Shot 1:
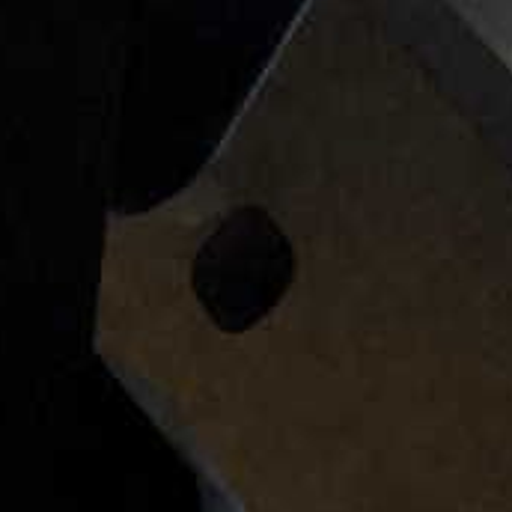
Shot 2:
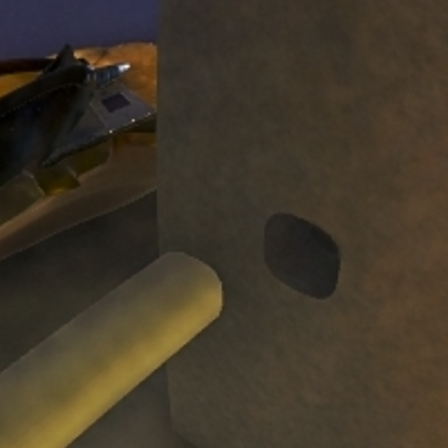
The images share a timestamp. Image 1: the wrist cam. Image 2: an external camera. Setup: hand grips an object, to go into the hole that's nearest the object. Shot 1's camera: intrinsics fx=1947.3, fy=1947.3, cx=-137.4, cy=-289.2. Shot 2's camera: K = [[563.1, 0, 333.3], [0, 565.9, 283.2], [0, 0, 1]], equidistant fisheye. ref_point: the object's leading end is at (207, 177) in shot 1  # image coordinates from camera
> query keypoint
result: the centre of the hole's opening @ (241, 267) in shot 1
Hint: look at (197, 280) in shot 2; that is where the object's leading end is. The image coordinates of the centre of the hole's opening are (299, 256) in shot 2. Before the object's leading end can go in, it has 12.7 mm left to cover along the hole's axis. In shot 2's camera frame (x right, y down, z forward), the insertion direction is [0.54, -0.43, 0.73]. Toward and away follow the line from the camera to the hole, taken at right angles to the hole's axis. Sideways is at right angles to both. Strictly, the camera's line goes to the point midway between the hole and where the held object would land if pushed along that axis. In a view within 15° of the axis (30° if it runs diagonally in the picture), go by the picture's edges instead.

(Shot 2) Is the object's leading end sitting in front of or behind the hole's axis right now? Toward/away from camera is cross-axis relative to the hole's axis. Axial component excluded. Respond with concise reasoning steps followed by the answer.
Shot 2: leading end at (197, 280), hole at (299, 256)
Shot 1: leading end at (207, 177), hole at (241, 267)
Let g be the gap along the axis, d the offset away from shot 2's camera, and s the offset downward in shot 2
s ≈ -5.0 mm
In shot 2 it looks 13.8 mm out along the axis: 0.7 g + 0.71 d + 0.03 s = 13.8
In shot 1 it looks -8.2 mm across the axis (down is positive): -0.97 d + 0.26 s = -8.2
Solving: g = 12.7 mm, d = 7.1 mm
So: Behind
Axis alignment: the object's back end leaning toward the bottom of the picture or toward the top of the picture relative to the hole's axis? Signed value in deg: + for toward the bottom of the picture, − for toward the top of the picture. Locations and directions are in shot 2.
5
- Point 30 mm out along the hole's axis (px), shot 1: (61, 213)
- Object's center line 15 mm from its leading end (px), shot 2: (120, 340)
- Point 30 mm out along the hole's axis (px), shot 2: (145, 363)
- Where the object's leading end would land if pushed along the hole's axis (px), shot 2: (254, 245)
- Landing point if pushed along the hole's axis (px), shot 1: (279, 202)
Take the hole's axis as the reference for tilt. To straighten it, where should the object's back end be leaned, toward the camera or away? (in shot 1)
It should be leaned toward the camera.
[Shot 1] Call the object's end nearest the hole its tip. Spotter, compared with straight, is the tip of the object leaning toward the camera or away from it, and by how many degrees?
Toward the camera, 5°
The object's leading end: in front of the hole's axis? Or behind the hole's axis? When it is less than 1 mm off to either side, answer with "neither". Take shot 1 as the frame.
In front
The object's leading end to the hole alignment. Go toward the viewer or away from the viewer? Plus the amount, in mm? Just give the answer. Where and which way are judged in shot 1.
2.8 mm away
